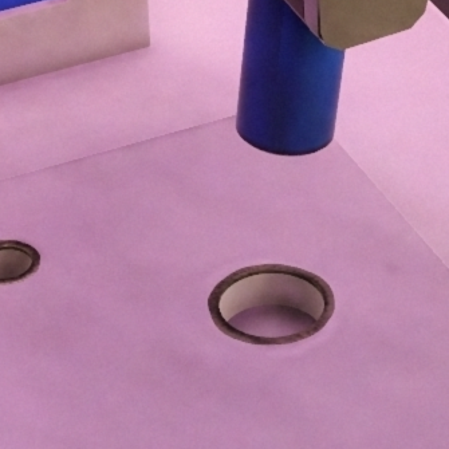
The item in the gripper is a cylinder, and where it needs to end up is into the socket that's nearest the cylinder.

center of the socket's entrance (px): [271, 303]
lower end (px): [284, 131]
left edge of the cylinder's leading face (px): [234, 127]
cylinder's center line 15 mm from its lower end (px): [294, 49]
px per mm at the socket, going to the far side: 3.6
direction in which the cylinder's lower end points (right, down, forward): [-0.10, 0.82, 0.56]
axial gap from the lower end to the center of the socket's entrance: 45 mm
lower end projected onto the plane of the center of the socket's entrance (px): [286, 344]

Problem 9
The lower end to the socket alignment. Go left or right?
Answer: left

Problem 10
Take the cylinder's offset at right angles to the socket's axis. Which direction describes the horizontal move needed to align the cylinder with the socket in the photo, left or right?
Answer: Left

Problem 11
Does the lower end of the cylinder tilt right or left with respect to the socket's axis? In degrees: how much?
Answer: 6° left

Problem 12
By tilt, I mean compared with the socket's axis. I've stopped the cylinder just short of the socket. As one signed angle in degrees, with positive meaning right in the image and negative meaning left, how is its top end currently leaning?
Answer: 6°

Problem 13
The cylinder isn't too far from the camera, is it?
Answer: No, it isn't.

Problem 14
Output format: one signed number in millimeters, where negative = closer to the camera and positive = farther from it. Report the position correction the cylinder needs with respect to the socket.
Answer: 11

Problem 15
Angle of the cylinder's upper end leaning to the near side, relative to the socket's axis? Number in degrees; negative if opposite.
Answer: -4

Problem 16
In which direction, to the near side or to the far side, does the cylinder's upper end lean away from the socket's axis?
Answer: far side
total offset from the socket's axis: 11 mm
